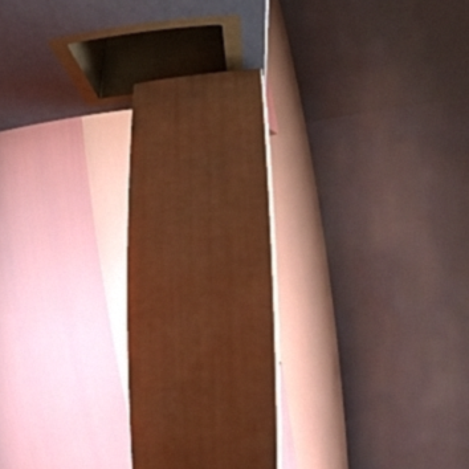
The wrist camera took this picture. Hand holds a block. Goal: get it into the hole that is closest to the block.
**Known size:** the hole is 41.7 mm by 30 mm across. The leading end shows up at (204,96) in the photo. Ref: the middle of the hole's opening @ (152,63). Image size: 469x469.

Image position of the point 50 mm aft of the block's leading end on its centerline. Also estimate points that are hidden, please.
(206,244)
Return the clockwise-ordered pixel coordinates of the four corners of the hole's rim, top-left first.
(66,44), (222,24), (228,86), (99,99)
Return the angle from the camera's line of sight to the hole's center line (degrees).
52 deg
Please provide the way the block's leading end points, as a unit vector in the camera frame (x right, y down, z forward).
[-0.03, -1.00, 0.03]
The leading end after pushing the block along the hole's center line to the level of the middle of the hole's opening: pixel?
(204,93)
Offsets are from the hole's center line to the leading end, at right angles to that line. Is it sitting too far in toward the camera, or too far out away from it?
Too far out away from it
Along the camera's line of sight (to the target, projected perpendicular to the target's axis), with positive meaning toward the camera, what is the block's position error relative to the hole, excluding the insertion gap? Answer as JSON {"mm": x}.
{"mm": -16.3}
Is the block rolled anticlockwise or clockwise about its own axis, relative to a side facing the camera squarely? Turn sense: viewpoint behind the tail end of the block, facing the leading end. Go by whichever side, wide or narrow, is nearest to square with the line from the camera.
anticlockwise
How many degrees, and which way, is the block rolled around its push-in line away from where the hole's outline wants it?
5° counterclockwise.
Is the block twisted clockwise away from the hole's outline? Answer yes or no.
No
